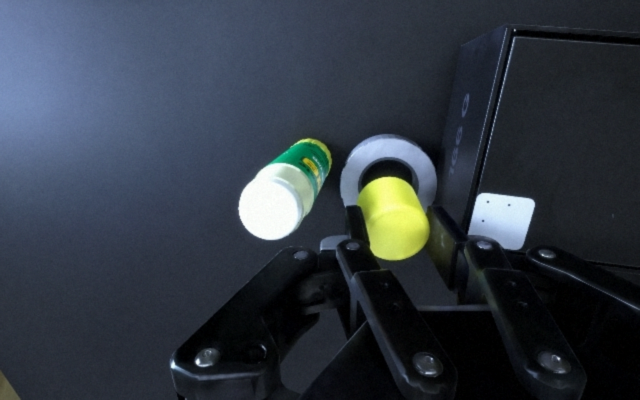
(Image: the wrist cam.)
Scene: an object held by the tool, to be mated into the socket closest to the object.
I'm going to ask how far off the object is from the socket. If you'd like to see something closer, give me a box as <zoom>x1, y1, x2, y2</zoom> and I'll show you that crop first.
<zoom>310, 110, 450, 250</zoom>
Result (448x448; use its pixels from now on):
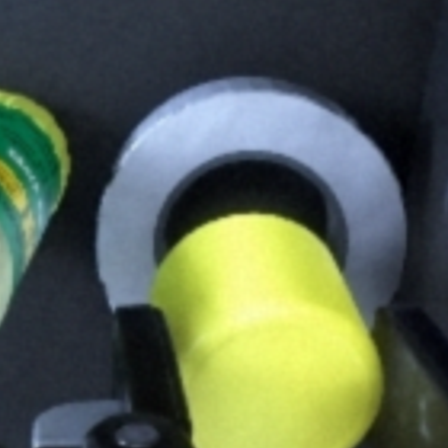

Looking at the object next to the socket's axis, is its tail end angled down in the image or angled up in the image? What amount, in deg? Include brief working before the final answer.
Leading end at (244, 299)
20 mm back along its center line: (265, 365)
If it were straight, that would be at (251, 339)
The difference has a component of 25.9 px down in the image
At about 6.4 px/mm, that's 25.9 / 6.4 = 4.0 mm
Its tail end leans asin(4.0 / 20) = 12° that way, so its leading end points up in the image
Final answer: 12° down

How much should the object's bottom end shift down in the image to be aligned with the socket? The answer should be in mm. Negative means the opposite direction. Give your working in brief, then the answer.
Leading end at (244, 299), socket at (249, 245)
Gap along the axis ≈ 37.9 mm
Pushed straight in, it lands at (234, 240)
Its miss has a component of 4.3 px up in the image
Scale that way ≈ 4.99 px/mm
Offset = 4.3 / 4.99 = 0.9 mm
Final answer: 0.9

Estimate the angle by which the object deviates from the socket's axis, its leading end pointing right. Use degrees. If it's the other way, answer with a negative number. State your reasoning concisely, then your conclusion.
Leading end at (244, 299)
20 mm back along its center line: (265, 365)
If it were straight, that would be at (251, 339)
The difference has a component of 16.0 px right
At about 6.91 px/mm, that's 16.0 / 6.91 = 2.3 mm
Its tail end leans asin(2.3 / 20) = 7° that way, so its leading end points left
Final answer: -7
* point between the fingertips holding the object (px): (261, 363)
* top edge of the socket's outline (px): (254, 159)
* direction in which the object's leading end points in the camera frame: [0.01, -0.48, 0.88]
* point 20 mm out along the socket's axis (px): (255, 273)
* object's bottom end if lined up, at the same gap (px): (262, 304)
